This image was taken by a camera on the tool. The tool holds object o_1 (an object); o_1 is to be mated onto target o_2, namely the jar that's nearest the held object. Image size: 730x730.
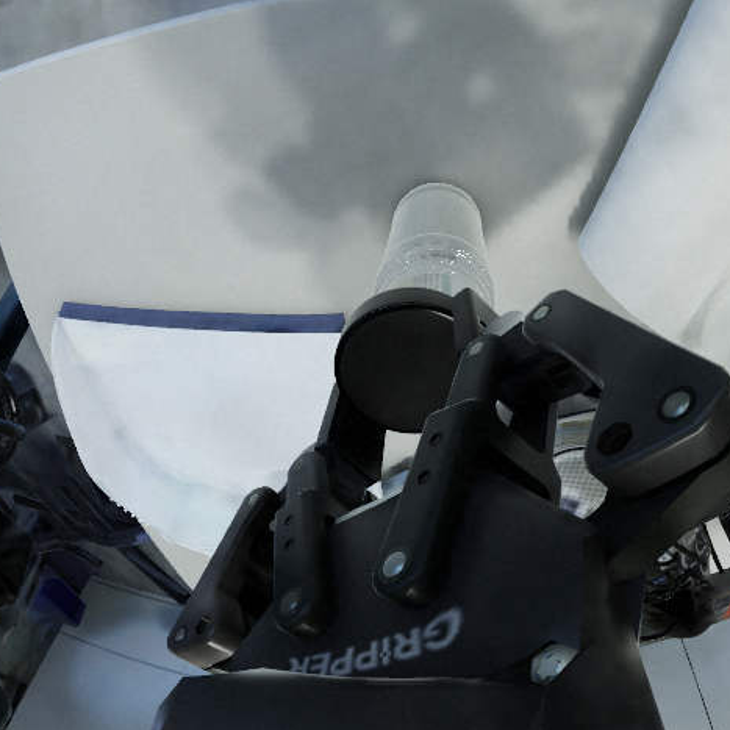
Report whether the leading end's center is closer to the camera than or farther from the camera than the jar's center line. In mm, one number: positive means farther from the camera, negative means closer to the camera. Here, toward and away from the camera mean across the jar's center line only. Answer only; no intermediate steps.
2.2

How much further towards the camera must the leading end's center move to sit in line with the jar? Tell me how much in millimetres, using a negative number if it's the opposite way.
2.2
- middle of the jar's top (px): (433, 317)
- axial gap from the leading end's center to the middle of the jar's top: 21.4 mm

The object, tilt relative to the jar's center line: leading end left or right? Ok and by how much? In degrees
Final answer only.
1° left
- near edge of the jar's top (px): (437, 265)
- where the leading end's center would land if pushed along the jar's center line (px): (416, 321)
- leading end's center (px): (413, 354)

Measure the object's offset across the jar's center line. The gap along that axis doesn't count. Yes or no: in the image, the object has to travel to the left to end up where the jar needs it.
No

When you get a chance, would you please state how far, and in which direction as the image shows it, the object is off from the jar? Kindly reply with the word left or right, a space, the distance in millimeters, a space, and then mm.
left 6.0 mm
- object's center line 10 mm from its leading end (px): (412, 369)
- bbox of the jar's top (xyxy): [375, 265, 492, 364]

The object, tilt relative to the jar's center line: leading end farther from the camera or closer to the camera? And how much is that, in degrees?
6° farther

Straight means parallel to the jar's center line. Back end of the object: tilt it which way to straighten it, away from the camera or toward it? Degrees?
Away from the camera, 6°
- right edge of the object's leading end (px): (488, 357)
